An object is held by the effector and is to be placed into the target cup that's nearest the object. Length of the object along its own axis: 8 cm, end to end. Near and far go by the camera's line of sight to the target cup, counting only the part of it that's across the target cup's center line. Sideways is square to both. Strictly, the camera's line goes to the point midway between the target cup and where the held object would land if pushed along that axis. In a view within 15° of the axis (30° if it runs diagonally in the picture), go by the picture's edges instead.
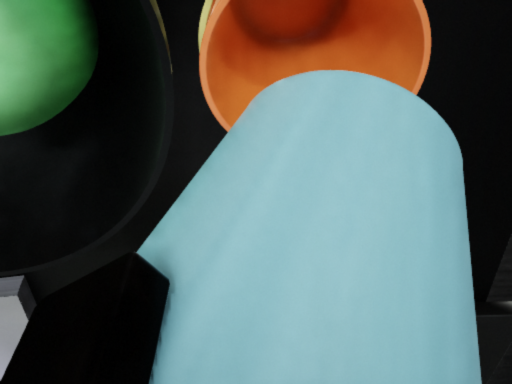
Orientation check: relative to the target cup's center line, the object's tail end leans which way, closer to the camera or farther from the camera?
Farther
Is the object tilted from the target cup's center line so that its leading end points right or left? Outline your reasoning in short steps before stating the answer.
Leading end at (345, 158)
50 mm back along its center line: (293, 328)
If it were straight, that would be at (396, 315)
The difference has a component of 104.8 px left
At about 5.07 px/mm, that's 104.8 / 5.07 = 20.7 mm
Its tail end leans asin(20.7 / 50) = 24° that way, so its leading end points right
Final answer: Right
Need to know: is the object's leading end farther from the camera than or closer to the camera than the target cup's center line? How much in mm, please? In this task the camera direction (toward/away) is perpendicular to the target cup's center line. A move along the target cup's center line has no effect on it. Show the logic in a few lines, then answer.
Leading end at (345, 158), target cup at (315, 68)
Gap along the axis ≈ 50.3 mm
Pushed straight in, it lands at (315, 69)
Its miss has a component of 0.5 px farther from the camera
Scale that way ≈ 2.65 px/mm
Offset = 0.5 / 2.65 = 0.2 mm
Final answer: Farther, 0.2 mm
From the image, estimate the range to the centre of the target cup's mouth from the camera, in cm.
18.1 cm
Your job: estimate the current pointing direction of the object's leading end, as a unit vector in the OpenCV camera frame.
[0.32, -0.74, 0.60]
